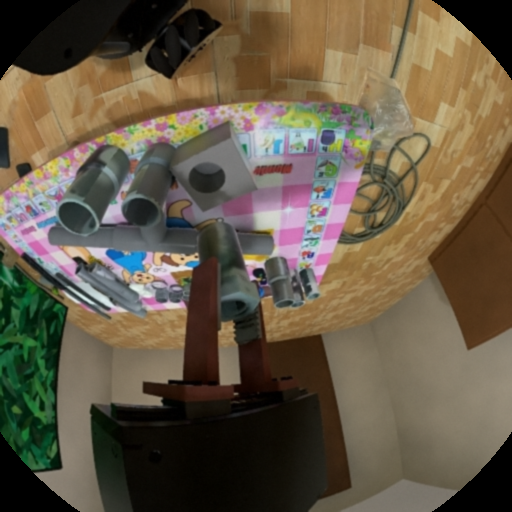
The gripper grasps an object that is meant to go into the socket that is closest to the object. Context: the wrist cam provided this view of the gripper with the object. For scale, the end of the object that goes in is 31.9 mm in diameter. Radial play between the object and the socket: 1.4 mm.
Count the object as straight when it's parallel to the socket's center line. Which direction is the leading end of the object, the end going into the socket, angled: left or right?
left
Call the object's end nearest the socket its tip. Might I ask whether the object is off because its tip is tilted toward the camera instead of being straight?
No
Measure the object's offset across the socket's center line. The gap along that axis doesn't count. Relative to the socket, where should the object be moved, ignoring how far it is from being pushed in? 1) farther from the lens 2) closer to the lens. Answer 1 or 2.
2
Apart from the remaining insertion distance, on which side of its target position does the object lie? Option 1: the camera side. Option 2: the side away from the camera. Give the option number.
2
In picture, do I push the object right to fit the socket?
No
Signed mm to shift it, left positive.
9.1 mm
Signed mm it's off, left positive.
-9.1 mm
